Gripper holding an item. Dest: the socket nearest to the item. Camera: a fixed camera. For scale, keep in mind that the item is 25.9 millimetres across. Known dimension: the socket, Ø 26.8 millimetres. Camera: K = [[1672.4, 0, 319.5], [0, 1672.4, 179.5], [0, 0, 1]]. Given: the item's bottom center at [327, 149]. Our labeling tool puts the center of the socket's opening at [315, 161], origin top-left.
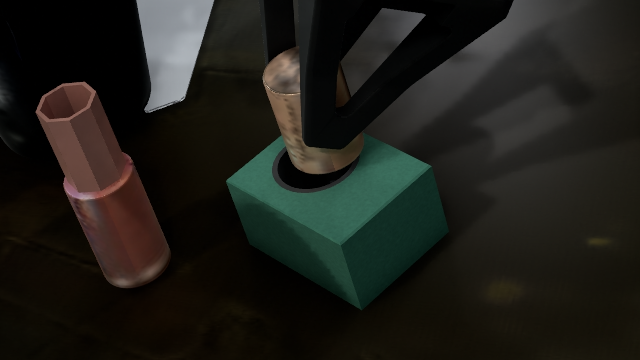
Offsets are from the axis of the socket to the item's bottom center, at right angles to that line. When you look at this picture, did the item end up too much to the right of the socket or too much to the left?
right
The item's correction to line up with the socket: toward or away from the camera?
Toward
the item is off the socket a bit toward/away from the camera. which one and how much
away, 1.5 mm
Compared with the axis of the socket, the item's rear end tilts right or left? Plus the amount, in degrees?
1 deg left
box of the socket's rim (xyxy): [277, 135, 354, 188]
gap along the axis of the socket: 2.4 mm
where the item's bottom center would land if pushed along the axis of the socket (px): [329, 154]
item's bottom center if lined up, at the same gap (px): [314, 156]
